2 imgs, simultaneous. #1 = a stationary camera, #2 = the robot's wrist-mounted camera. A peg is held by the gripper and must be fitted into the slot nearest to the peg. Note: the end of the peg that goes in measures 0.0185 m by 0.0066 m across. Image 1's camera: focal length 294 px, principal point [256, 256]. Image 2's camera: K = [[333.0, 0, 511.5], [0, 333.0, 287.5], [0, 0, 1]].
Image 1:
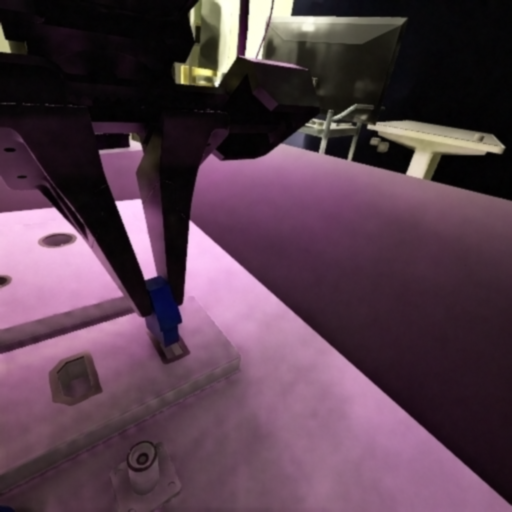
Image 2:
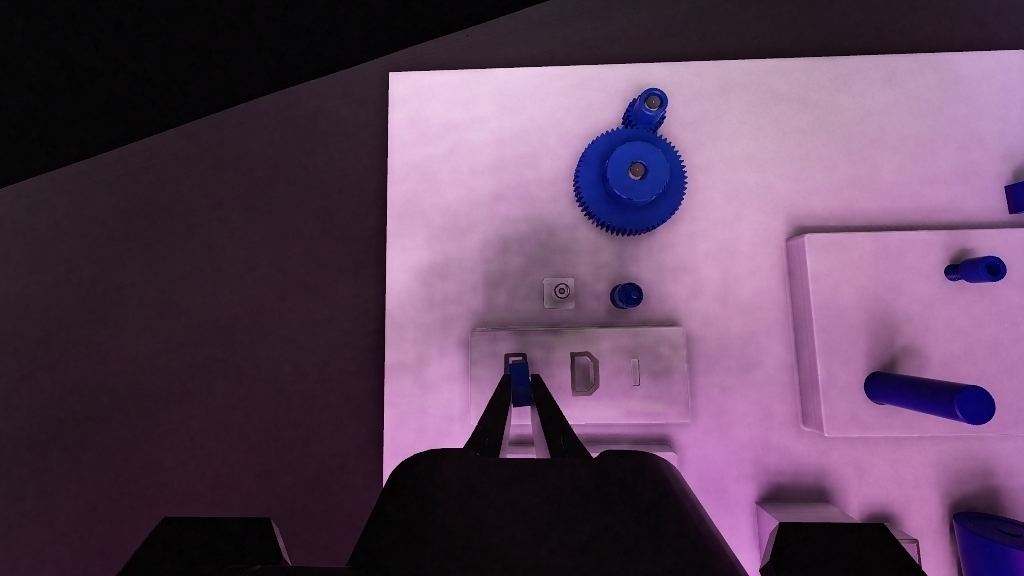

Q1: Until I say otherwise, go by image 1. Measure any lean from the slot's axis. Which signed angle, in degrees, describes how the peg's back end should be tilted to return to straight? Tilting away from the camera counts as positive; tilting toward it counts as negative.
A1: -8°
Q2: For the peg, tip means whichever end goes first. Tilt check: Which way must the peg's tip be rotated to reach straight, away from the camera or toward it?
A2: The tip must be rotated 8° away from the camera.
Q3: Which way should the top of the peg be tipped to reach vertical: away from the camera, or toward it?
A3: toward
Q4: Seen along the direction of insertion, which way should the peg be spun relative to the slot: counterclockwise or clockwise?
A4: It should be spun clockwise.
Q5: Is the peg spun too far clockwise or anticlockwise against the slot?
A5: anticlockwise
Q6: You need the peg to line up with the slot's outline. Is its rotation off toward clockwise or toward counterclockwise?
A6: It's off toward counterclockwise.
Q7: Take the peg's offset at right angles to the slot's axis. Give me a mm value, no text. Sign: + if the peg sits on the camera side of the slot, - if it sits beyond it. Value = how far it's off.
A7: 1.1
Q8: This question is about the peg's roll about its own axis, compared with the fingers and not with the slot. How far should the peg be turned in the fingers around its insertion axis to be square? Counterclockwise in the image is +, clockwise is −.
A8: -7°
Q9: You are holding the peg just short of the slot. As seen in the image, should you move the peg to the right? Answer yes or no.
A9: Yes
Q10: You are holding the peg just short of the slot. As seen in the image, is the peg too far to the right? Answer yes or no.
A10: No
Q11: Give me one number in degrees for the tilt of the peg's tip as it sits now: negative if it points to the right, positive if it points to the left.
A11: -5°
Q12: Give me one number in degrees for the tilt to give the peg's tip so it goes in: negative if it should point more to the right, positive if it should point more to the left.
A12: +5°
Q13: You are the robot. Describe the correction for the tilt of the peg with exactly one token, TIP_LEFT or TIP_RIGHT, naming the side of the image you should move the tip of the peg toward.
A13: TIP_LEFT
